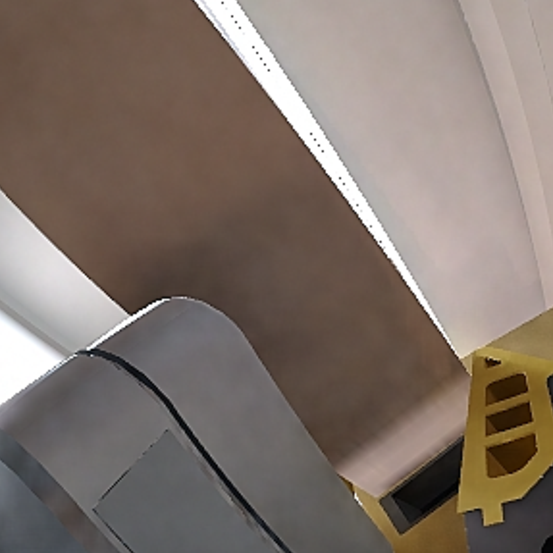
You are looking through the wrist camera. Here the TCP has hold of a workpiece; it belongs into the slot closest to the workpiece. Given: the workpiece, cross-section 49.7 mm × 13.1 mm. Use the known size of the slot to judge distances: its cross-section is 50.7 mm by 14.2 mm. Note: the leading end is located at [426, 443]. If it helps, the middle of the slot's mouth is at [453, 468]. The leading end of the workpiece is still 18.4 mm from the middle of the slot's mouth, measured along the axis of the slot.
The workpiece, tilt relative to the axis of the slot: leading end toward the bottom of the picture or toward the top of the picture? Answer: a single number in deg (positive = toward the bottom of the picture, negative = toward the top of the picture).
9

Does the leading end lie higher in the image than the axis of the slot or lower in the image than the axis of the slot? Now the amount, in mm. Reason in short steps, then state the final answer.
Leading end at [426, 443], slot at [453, 468]
Gap along the axis ≈ 18.4 mm
Pushed straight in, it lands at [442, 457]
Its miss has a component of 12.7 px toward the top of the picture
Scale that way ≈ 2.53 px/mm
Offset = 12.7 / 2.53 = 5.0 mm
Answer: 5.0 mm higher

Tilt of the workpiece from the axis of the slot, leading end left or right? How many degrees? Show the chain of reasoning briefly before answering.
Leading end at [426, 443]
50 mm back along its center line: [343, 361]
If it were straight, that would be at [360, 380]
The difference has a component of 20.9 px left
At about 3.58 px/mm, that's 20.9 / 3.58 = 5.8 mm
Its tail end leans asin(5.8 / 50) = 7° that way, so its leading end points right
Answer: 7 degrees right

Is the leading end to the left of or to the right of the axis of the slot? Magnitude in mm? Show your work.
Leading end at [426, 443], slot at [453, 468]
Gap along the axis ≈ 18.4 mm
Pushed straight in, it lands at [442, 457]
Its miss has a component of 10.9 px left
Scale that way ≈ 2.6 px/mm
Offset = 10.9 / 2.6 = 4.2 mm
Answer: 4.2 mm left

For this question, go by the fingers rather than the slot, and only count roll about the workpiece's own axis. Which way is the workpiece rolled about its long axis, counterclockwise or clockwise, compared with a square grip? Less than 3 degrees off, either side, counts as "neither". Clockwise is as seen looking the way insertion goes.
Counterclockwise
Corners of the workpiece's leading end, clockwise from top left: [363, 471], [474, 386], [494, 409], [376, 498]
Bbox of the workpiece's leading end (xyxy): [363, 386, 494, 498]
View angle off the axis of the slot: 21 degrees
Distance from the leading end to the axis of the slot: 6.6 mm
